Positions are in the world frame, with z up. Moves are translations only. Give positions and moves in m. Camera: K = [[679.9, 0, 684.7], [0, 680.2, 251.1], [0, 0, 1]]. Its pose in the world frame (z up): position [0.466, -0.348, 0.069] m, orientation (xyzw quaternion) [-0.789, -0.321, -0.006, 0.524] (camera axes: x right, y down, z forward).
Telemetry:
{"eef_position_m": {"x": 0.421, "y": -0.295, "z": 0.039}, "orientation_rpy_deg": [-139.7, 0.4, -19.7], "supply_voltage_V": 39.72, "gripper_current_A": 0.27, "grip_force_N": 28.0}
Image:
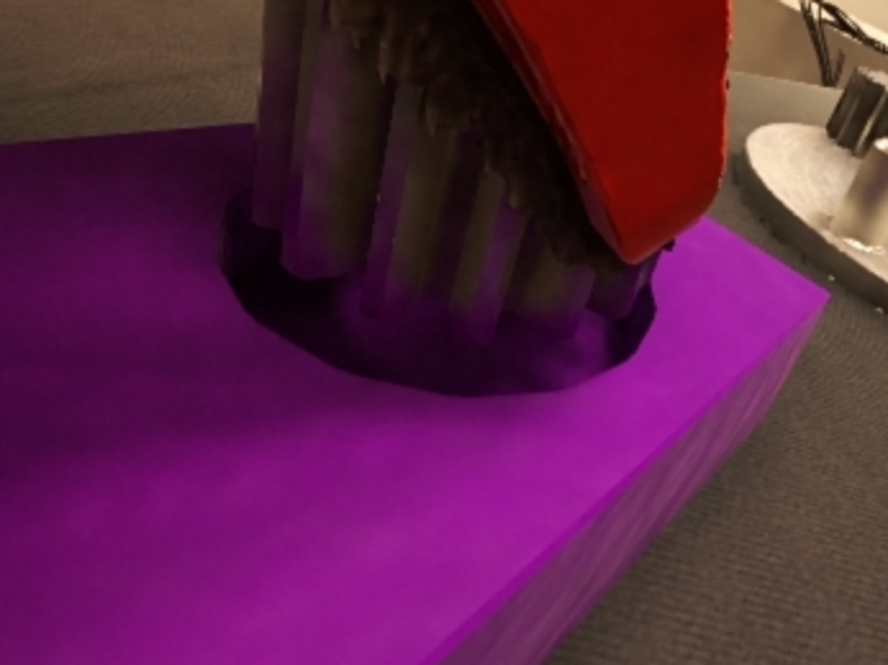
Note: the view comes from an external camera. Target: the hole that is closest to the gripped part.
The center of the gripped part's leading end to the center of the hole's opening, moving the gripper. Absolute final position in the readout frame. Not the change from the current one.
{"x": 0.422, "y": -0.297, "z": 0.037}
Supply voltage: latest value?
39.72 V
